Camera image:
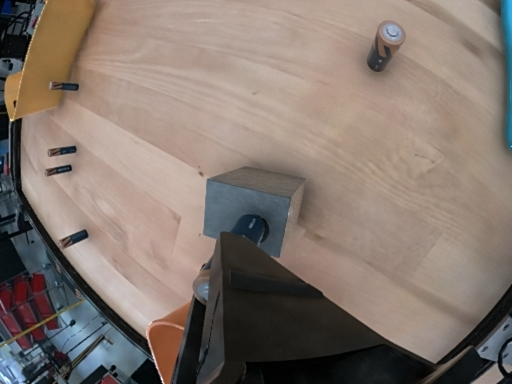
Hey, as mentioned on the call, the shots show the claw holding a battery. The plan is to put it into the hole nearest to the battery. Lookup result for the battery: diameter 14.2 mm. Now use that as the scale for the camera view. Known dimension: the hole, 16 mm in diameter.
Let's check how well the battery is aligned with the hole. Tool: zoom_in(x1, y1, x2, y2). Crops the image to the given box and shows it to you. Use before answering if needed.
zoom_in(200, 170, 300, 270)
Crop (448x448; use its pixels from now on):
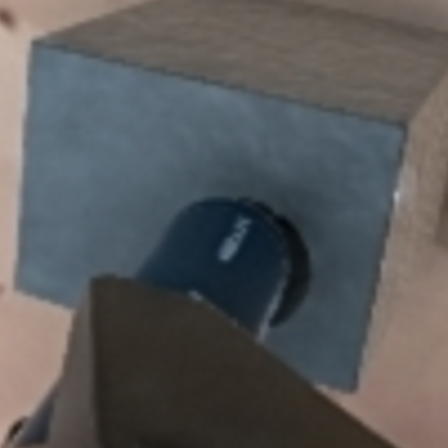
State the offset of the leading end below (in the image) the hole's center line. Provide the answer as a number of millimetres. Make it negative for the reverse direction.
-2.6
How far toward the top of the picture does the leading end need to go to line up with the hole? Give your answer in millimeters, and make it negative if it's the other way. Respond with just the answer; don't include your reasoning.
-2.6
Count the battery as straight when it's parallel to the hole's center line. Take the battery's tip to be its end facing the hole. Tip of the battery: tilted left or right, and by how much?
Left by 6°
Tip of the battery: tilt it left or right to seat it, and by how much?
Right by 6°
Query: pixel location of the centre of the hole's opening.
(242, 265)
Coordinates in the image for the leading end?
(227, 254)
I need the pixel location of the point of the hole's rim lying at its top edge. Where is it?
(242, 198)
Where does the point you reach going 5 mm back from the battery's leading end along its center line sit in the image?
(215, 275)
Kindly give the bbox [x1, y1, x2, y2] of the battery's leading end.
[164, 194, 291, 312]
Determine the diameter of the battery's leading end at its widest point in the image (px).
131 px
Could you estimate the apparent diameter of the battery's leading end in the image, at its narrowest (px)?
112 px
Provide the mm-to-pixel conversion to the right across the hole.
8.5
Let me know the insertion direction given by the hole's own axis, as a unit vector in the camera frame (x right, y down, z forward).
[0.33, -0.22, 0.92]
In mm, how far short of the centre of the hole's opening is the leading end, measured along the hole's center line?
3.6 mm
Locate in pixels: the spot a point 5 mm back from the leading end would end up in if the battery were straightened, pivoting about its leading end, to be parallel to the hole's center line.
(210, 272)
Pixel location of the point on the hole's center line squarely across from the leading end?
(231, 277)
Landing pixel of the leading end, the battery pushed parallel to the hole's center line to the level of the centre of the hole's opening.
(238, 243)
